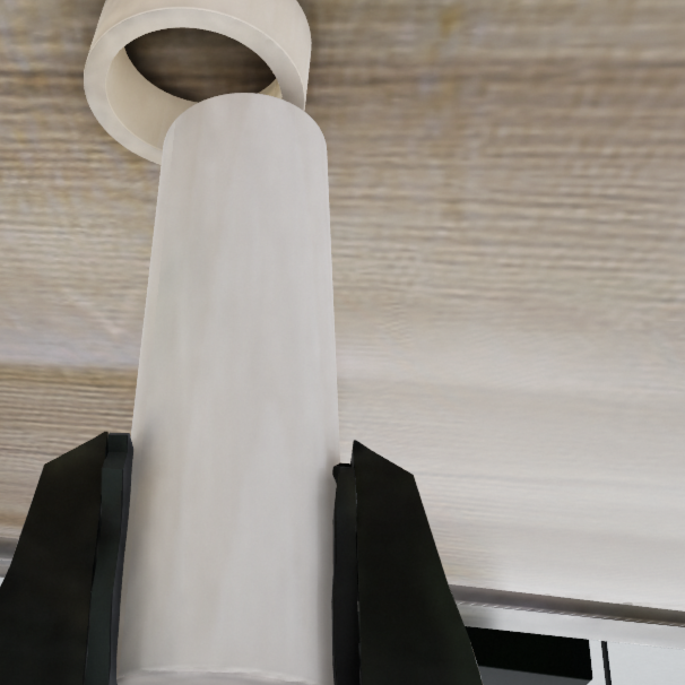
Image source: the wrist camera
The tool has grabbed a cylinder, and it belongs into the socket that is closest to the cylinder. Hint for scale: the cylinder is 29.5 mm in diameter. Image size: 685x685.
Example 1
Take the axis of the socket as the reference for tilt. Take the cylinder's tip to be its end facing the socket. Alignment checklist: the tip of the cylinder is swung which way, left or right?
left
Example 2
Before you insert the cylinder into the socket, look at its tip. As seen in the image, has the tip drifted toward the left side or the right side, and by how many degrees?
The left side, 5 degrees
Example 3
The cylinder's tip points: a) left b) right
a
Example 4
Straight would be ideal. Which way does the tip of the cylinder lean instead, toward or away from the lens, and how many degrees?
Away from the lens, 2°
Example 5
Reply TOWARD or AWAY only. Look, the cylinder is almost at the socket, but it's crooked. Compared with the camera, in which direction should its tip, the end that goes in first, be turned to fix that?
TOWARD
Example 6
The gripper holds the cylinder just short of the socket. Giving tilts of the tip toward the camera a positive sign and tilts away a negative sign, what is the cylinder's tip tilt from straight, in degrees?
-2°
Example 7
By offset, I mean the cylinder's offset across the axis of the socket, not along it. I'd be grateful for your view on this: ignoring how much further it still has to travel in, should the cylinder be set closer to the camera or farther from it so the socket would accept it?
closer
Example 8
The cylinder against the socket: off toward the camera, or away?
away
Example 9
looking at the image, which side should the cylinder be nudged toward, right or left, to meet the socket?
left
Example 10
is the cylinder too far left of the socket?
no
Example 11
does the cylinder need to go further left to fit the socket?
yes
